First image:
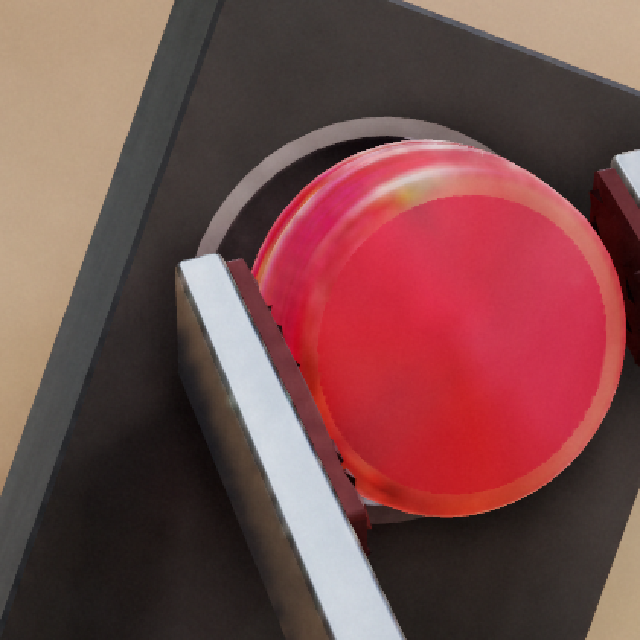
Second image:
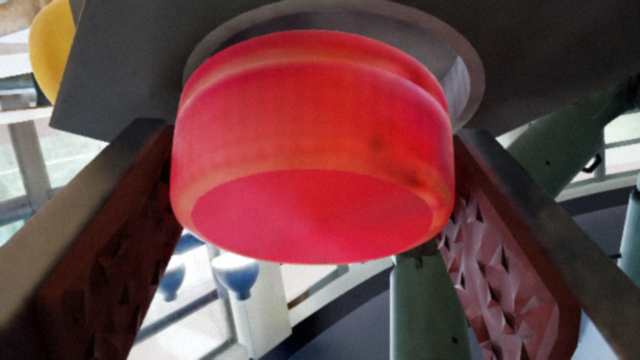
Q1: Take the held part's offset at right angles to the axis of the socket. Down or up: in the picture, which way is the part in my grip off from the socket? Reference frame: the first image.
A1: up

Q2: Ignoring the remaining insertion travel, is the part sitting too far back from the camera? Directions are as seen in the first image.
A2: Yes.

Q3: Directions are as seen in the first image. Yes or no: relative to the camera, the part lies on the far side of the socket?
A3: Yes

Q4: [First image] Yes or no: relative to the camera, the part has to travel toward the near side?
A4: Yes

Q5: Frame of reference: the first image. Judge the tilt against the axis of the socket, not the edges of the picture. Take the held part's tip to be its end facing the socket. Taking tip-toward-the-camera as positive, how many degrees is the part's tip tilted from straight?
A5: 2 degrees

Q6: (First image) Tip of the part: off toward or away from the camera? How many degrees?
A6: Toward, 2°

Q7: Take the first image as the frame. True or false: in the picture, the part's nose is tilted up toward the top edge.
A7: True

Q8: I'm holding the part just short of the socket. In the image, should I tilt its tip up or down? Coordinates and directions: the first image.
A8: Down
